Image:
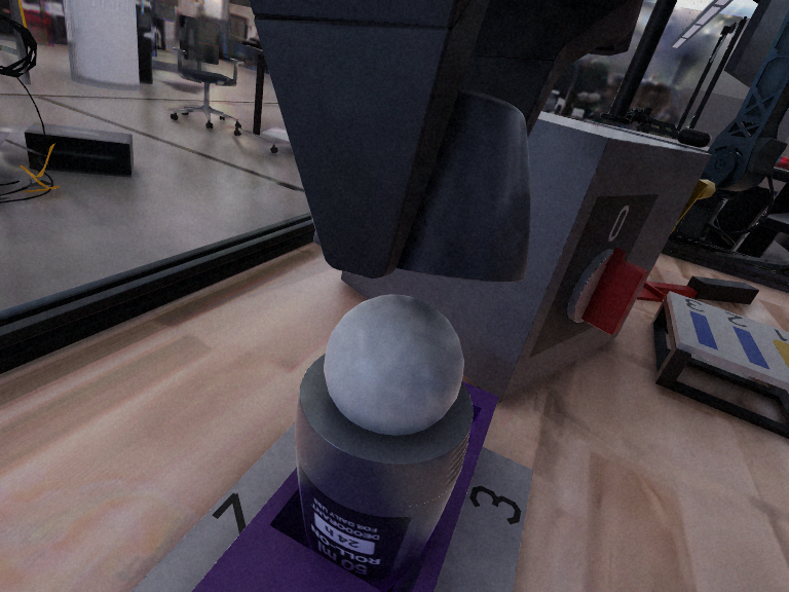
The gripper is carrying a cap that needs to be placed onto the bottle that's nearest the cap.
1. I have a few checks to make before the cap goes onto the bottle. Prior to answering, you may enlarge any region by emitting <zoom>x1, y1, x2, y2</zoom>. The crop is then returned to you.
<zoom>240, 60, 590, 410</zoom>
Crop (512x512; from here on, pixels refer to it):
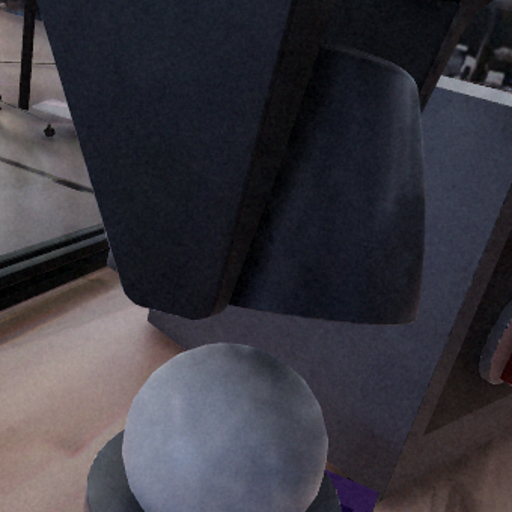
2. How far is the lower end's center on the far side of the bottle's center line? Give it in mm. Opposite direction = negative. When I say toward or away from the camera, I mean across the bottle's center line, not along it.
0
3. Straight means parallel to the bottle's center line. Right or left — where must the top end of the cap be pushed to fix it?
It must be pushed to the right.
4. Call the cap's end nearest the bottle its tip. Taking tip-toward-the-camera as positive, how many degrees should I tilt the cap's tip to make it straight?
-15 degrees
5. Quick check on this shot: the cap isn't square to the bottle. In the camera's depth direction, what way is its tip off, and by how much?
Toward the camera, 15°
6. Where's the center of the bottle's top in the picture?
(246, 358)
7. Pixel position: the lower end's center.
(260, 288)
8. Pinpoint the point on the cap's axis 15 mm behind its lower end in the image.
(280, 184)
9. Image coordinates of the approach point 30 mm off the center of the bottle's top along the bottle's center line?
(296, 166)
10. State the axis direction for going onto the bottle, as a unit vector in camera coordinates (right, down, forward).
[-0.21, 0.87, 0.45]
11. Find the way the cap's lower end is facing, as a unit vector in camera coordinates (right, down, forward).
[-0.17, 0.96, 0.21]
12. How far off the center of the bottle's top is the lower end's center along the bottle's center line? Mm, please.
12 mm
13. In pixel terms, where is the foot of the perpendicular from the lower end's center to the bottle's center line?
(264, 290)
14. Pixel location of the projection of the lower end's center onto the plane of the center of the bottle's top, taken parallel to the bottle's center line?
(243, 356)
